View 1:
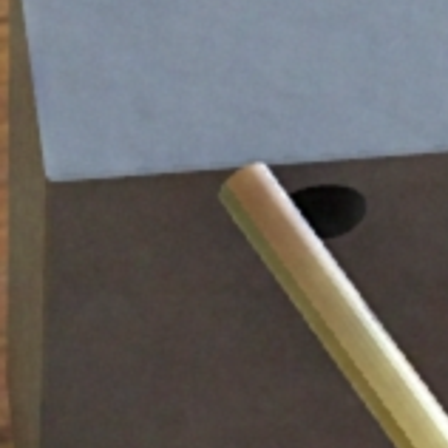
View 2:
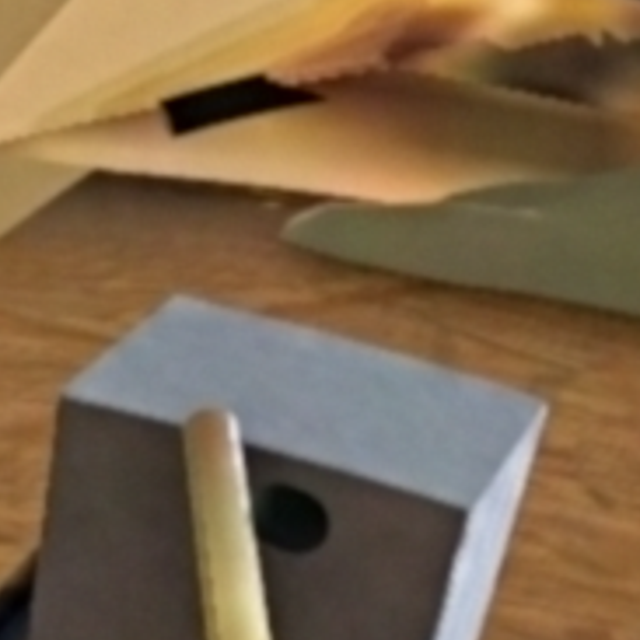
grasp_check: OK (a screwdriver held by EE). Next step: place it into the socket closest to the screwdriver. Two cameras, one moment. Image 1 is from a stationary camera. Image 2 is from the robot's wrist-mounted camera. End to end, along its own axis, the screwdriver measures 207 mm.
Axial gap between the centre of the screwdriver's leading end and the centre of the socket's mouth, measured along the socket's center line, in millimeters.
3 mm
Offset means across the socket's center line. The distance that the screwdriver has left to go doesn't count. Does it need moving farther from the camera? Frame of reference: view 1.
Yes.
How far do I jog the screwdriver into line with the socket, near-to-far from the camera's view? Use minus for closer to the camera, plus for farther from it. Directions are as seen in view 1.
+10 mm
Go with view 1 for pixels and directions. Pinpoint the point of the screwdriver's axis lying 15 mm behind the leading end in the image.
[335, 325]
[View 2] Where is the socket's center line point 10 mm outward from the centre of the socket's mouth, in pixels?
[252, 561]
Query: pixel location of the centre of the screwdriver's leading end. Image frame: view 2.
[210, 425]
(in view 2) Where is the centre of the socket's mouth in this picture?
[287, 519]
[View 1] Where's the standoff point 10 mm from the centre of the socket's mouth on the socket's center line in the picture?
[340, 307]
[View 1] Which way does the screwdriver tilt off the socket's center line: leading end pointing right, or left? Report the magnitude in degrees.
19° left
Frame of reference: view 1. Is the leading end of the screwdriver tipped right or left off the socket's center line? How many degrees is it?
19° left
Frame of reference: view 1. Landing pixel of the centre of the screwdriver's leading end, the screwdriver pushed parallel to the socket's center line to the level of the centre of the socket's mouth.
[235, 149]
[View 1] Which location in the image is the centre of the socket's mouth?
[320, 212]
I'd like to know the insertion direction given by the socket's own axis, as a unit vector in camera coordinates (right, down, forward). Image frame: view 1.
[-0.18, -0.70, 0.69]
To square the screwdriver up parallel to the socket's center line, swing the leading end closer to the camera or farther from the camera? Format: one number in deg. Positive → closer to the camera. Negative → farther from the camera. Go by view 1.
-12
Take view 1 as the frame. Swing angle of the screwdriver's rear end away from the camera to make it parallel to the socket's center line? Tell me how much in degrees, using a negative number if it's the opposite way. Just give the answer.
-12
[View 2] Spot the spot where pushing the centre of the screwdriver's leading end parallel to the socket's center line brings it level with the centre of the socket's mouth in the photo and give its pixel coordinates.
[221, 413]
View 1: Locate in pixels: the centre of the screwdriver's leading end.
[241, 179]
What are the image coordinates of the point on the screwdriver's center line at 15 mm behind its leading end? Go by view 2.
[213, 519]
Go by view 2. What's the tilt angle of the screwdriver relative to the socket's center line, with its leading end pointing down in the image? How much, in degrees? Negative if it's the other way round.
-11
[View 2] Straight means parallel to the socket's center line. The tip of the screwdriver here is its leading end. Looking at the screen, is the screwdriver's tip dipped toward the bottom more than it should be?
No
